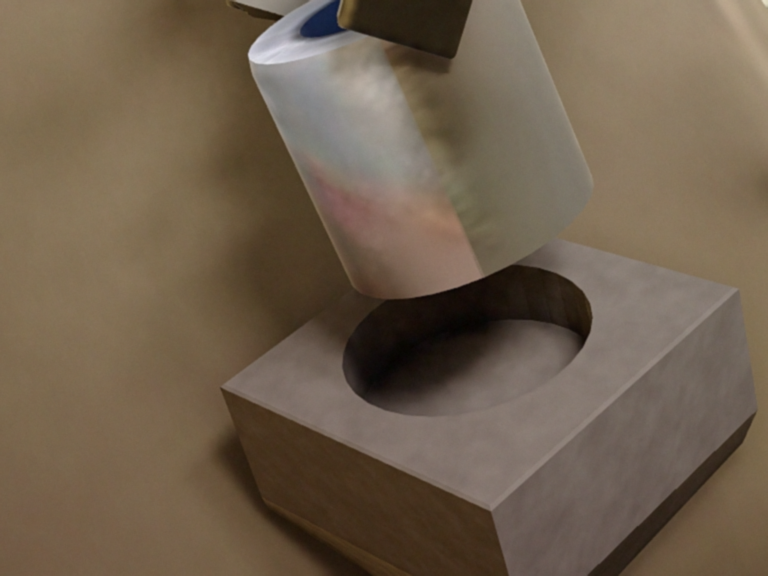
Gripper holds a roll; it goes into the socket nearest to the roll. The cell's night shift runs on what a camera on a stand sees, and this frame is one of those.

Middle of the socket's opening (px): (465, 335)
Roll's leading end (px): (469, 227)
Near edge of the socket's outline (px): (483, 409)
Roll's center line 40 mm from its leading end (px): (395, 60)
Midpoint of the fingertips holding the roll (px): (332, 25)
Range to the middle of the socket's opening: 34.8 cm
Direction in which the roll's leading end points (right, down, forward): [0.40, 0.84, 0.38]
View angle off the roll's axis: 68 degrees
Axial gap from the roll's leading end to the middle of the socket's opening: 25.9 mm
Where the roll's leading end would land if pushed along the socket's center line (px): (494, 325)
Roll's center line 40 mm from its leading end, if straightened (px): (426, 59)

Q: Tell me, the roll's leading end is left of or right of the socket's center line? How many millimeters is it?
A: Right, 6.9 mm

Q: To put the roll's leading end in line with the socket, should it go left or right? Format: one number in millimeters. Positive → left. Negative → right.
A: 6.9

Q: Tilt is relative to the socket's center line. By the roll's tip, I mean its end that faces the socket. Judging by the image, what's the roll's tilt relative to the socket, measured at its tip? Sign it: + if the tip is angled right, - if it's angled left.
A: 9°

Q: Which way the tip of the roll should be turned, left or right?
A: It should be turned to the left.

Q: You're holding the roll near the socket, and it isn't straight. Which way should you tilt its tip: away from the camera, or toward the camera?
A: away

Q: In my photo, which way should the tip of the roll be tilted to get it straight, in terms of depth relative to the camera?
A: Away from the camera

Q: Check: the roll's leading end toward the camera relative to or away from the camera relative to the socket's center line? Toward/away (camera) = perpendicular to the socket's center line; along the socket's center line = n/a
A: Away

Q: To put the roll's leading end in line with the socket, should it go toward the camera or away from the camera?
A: Toward
